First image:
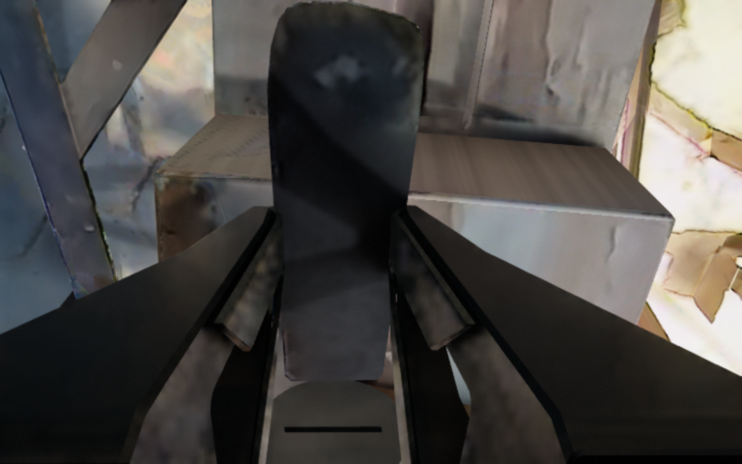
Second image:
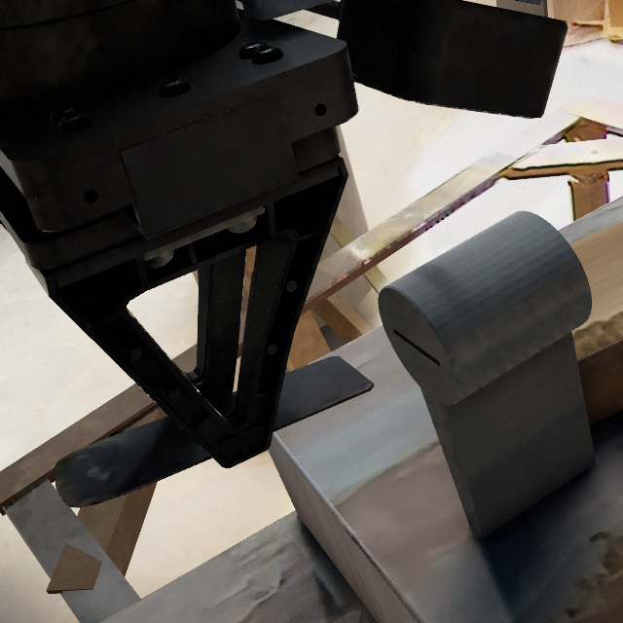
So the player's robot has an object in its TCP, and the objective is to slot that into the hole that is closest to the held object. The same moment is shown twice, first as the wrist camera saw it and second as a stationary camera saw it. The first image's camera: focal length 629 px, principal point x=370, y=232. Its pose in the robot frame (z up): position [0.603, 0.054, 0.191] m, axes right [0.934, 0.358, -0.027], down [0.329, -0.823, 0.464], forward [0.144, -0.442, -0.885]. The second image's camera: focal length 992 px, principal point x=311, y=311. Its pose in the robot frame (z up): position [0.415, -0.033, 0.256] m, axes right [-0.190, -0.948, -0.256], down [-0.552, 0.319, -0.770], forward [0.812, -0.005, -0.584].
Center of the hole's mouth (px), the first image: x=333, y=429
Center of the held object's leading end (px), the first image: x=333, y=379
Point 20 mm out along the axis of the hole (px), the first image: x=334, y=366
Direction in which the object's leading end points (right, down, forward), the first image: [-0.06, 0.79, 0.62]
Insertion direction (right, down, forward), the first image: [-0.05, 0.88, 0.46]
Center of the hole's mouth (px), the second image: x=415, y=346
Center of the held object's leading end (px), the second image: x=356, y=370
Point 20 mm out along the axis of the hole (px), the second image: x=357, y=381
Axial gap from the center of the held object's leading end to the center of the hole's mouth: 19 mm
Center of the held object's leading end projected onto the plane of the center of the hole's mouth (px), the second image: x=413, y=337
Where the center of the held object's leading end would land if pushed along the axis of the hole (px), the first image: x=331, y=440

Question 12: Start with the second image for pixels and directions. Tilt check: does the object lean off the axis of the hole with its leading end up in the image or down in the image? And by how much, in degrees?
Down, 8 degrees

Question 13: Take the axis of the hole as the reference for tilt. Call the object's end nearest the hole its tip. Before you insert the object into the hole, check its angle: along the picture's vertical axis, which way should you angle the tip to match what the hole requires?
Up

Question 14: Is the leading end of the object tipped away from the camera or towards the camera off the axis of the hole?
Away

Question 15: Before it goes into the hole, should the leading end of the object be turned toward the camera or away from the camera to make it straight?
toward

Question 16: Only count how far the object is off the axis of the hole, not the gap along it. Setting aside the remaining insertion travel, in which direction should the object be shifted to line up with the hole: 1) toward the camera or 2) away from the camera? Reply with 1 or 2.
2

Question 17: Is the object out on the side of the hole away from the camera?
No
